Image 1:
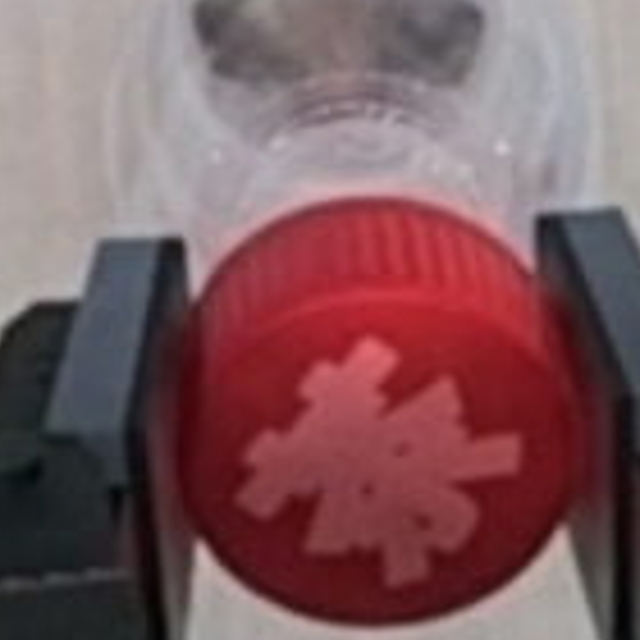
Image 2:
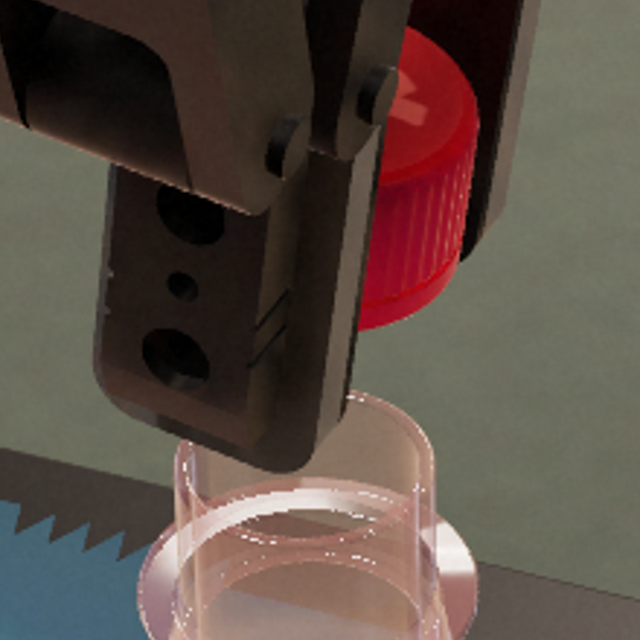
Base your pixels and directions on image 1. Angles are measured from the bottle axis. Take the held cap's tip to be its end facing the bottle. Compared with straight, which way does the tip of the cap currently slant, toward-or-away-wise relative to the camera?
Toward the camera
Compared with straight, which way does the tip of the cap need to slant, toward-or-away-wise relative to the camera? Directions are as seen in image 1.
Away from the camera
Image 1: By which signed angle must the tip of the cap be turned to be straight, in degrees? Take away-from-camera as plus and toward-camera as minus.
+9°
